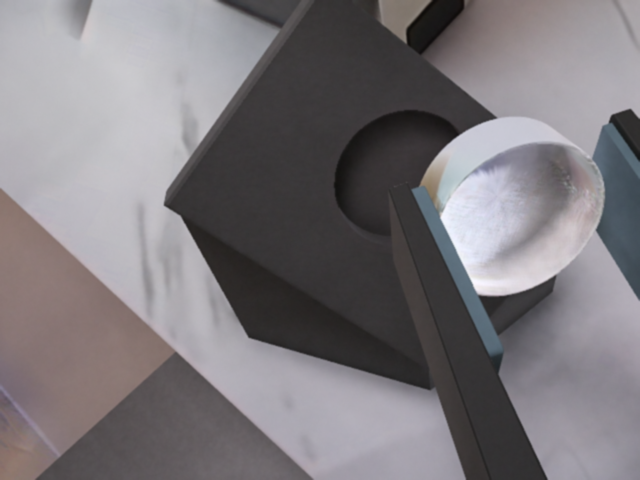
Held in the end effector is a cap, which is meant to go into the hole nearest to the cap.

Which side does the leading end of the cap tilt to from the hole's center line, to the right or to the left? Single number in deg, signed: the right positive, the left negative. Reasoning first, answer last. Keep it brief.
Leading end at (493, 192)
10 mm back along its center line: (512, 215)
If it were straight, that would be at (509, 207)
The difference has a component of 4.8 px to the right
At about 4.42 px/mm, that's 4.8 / 4.42 = 1.1 mm
Its tail end leans asin(1.1 / 10) = 6° that way, so its leading end points to the left
So: -6
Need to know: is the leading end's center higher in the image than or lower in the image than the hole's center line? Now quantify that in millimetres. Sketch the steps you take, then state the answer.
Leading end at (493, 192), hole at (405, 181)
Gap along the axis ≈ 38.1 mm
Pushed straight in, it lands at (446, 146)
Its miss has a component of 32.8 px toward the top of the picture
Scale that way ≈ 3.45 px/mm
Offset = 32.8 / 3.45 = 9.5 mm
So: higher, 9.5 mm
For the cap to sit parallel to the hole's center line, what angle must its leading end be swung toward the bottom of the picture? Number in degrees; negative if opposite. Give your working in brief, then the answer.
Leading end at (493, 192)
10 mm back along its center line: (512, 215)
If it were straight, that would be at (509, 207)
The difference has a component of 8.4 px toward the bottom of the picture
At about 4.32 px/mm, that's 8.4 / 4.32 = 1.9 mm
Its tail end leans asin(1.9 / 10) = 11° that way, so its leading end points toward the top of the picture
So: 11
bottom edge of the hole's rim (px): (402, 247)
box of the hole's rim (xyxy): [334, 110, 475, 246]
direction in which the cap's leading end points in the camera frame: [-0.23, -0.55, 0.80]
